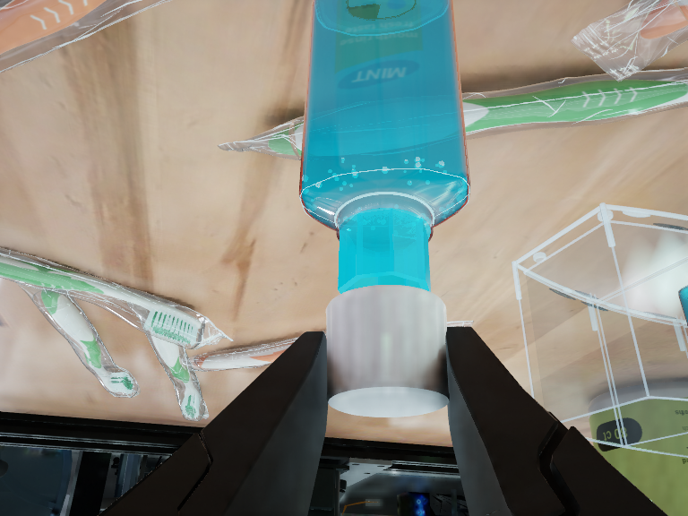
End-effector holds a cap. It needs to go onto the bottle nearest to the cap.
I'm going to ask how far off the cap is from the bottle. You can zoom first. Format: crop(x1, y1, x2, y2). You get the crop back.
crop(290, 240, 500, 450)
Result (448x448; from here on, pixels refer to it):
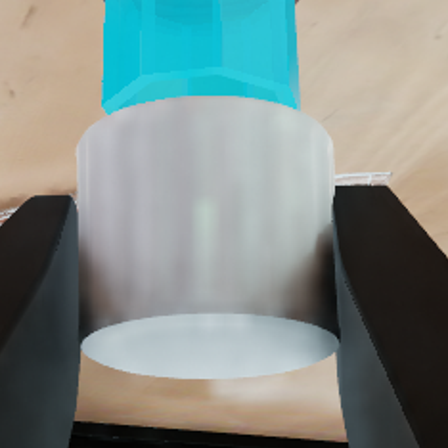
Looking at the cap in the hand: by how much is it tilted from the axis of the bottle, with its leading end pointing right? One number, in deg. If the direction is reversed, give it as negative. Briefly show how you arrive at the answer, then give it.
Leading end at (203, 148)
10 mm back along its center line: (206, 255)
If it were straight, that would be at (205, 254)
The difference has a component of 1.7 px right
At about 11.59 px/mm, that's 1.7 / 11.59 = 0.1 mm
Its tail end leans asin(0.1 / 10) = 1° that way, so its leading end points left
=> -1
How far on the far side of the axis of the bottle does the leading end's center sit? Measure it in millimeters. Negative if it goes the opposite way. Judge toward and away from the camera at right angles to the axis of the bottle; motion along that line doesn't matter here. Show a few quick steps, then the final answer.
Leading end at (203, 148), bottle at (201, 113)
Gap along the axis ≈ 2.4 mm
Pushed straight on, it lands at (203, 124)
Its miss has a component of 11.8 px to the far side
Scale that way ≈ 4.75 px/mm
Offset = 11.8 / 4.75 = 2.5 mm
=> +2.5
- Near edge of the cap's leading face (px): (203, 93)
